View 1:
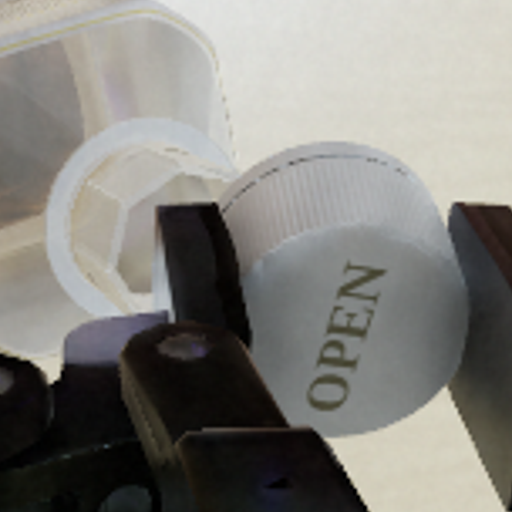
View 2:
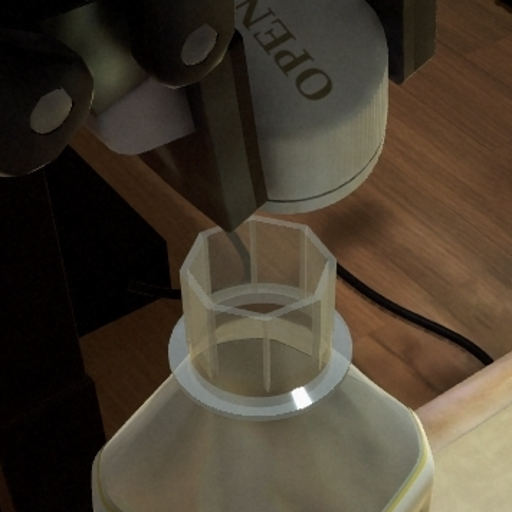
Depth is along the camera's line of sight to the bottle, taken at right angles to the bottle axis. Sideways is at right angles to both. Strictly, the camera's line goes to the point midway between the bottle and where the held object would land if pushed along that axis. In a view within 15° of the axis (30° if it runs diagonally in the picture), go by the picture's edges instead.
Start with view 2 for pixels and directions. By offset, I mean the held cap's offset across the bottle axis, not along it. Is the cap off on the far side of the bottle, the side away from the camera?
Yes
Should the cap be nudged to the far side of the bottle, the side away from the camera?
No
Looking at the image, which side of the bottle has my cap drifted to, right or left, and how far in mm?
Right, 4.8 mm
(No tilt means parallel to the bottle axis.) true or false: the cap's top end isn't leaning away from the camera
true
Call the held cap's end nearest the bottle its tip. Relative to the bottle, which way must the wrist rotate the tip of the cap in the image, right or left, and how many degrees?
Left, 2 degrees
